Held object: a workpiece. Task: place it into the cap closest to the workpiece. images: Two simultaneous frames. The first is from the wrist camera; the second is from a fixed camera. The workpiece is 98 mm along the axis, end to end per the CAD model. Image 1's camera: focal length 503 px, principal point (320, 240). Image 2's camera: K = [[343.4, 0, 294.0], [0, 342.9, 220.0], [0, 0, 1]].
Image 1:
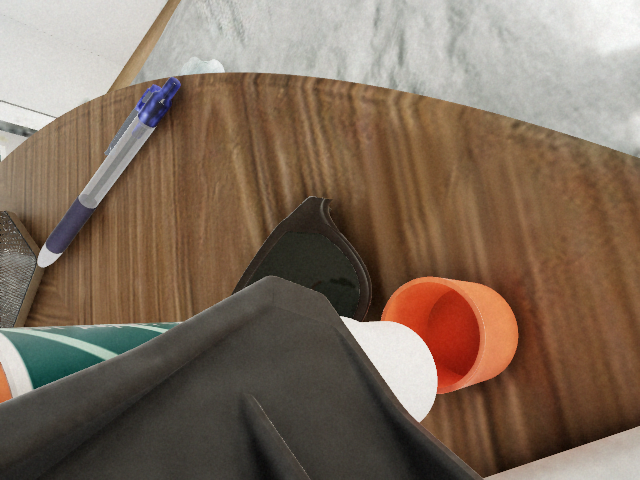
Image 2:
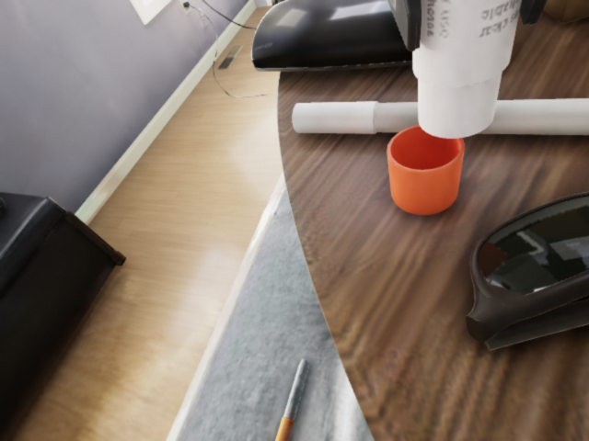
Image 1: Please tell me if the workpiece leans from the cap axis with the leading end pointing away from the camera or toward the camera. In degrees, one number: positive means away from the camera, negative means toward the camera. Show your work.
Leading end at (387, 374)
10 mm back along its center line: (363, 380)
If it were straight, that would be at (362, 379)
The difference has a component of 0.7 px toward the camera
At about 4.05 px/mm, that's 0.7 / 4.05 = 0.2 mm
Its tail end leans asin(0.2 / 10) = 1° that way, so its leading end points away from the camera
So: 1

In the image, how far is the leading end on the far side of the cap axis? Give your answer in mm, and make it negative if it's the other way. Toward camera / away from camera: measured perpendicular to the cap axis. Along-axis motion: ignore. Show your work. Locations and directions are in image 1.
Image 1: leading end at (387, 374), cap at (428, 334)
Image 2: leading end at (454, 116), cap at (424, 146)
Let g be the gap along the axis, d the offset away from image 1's camera, and s the offset downward in image 1
s ≈ 7.6 mm
In image 1 it looks 9.9 mm out along the axis: 0.44 g + 0.9 d - 0.06 s = 9.9
In image 2 it looks 9.6 mm out along the axis: 0.75 g - 0.27 d + 0.6 s = 9.6
Solving: g = 9.2 mm, d = 7.0 mm
So: 7.0
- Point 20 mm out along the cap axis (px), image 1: (384, 337)
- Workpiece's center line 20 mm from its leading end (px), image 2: (459, 60)
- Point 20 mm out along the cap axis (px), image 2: (425, 99)
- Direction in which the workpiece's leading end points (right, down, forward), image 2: [0.27, 0.63, 0.73]
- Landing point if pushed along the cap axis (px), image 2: (452, 137)
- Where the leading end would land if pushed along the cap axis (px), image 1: (407, 371)

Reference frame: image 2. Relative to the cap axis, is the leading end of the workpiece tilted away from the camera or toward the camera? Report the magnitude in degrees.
1° toward

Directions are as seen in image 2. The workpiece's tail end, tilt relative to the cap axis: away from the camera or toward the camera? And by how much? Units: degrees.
1° away
